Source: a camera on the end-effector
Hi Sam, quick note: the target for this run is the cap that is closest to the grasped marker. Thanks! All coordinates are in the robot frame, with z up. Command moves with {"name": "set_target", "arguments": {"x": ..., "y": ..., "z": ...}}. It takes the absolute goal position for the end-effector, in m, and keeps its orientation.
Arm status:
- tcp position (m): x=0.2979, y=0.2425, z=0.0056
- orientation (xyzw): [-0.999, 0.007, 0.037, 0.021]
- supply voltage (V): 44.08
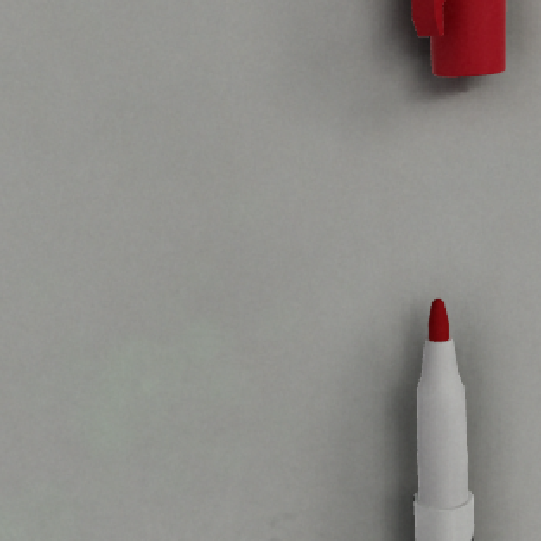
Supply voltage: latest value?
44.08 V
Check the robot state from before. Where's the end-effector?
x=0.2979, y=0.2425, z=0.0056
